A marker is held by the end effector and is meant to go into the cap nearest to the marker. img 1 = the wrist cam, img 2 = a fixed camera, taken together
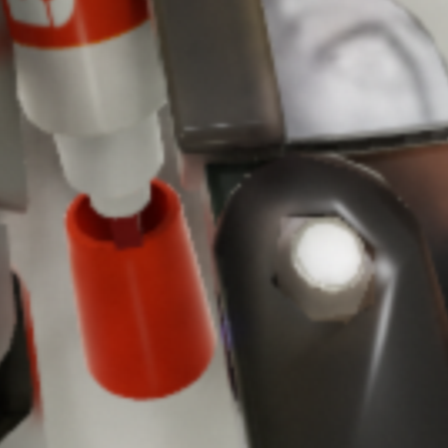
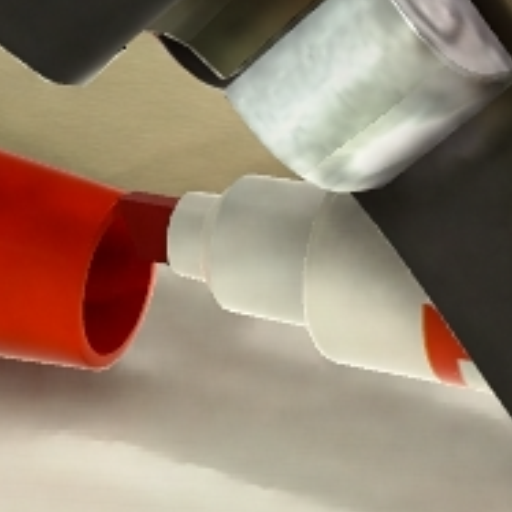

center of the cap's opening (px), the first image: (121, 209)
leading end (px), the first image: (129, 239)
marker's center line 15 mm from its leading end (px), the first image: (107, 137)
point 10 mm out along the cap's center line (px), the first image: (107, 142)
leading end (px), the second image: (124, 212)
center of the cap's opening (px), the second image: (117, 283)
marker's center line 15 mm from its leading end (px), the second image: (289, 239)
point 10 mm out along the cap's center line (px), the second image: (226, 308)
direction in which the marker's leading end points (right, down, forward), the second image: [-0.89, -0.17, 0.43]
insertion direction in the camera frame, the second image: [-0.88, -0.23, 0.41]
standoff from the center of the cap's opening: 0.4 mm
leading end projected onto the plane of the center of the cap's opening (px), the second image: (120, 211)
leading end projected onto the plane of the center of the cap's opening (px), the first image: (129, 242)
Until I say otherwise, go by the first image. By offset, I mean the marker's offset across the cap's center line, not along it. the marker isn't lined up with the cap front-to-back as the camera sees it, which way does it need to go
back, away from the camera
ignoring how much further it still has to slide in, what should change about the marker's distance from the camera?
make it farther
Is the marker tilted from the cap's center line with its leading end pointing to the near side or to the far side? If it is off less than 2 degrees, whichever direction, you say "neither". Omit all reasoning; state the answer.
far side
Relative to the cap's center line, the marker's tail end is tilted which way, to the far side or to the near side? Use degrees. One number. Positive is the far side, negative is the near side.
-3
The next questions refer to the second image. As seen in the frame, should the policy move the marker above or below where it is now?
Below
